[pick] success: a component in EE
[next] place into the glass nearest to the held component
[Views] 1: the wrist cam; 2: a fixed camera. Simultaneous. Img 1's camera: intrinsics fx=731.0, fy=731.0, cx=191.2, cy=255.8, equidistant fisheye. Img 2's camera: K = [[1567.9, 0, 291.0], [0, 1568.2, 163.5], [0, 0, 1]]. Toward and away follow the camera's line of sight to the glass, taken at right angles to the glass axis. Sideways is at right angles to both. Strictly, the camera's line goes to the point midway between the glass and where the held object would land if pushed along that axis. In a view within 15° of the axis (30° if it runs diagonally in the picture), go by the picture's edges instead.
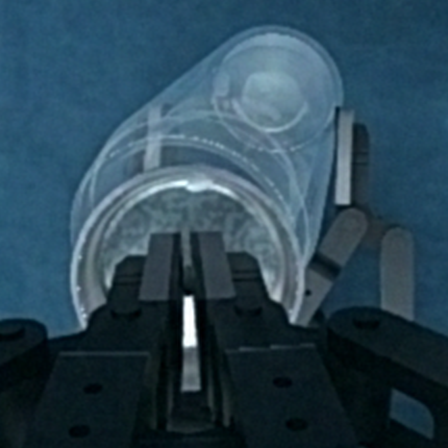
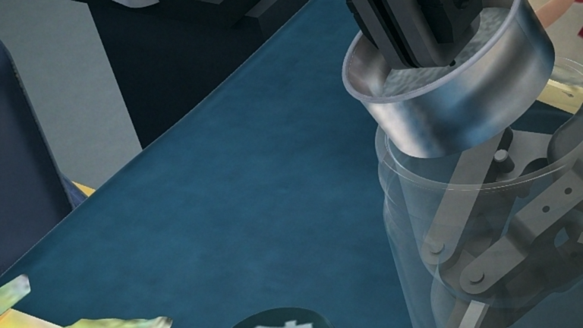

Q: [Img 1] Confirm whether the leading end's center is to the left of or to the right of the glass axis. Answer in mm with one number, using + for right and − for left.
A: 2.8
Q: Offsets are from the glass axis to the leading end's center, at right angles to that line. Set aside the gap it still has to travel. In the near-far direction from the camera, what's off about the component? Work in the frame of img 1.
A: It's too near the camera.
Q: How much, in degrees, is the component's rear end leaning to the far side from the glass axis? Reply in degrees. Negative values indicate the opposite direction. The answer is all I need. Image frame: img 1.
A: -17
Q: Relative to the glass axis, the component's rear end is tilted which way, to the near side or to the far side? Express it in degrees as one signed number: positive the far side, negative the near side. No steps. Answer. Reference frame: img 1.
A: -17
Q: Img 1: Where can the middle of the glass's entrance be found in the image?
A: (181, 247)
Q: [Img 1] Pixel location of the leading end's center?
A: (187, 258)
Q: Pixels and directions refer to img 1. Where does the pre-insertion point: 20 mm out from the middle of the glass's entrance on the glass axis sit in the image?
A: (159, 282)
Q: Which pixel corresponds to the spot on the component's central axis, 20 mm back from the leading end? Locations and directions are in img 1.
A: (187, 280)
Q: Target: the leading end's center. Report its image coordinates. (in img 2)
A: (471, 90)
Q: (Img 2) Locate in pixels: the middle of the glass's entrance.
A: (491, 117)
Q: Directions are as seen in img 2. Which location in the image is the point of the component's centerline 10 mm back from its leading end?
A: (451, 62)
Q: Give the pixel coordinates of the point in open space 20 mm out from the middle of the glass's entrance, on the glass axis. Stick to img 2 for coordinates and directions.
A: (477, 53)
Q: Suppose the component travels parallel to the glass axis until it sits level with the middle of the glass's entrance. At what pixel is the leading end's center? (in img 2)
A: (476, 117)
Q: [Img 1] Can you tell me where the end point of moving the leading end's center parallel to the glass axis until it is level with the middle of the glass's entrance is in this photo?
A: (195, 244)
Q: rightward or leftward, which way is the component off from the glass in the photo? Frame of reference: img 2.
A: leftward
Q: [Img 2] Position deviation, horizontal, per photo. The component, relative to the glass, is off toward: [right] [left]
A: Left
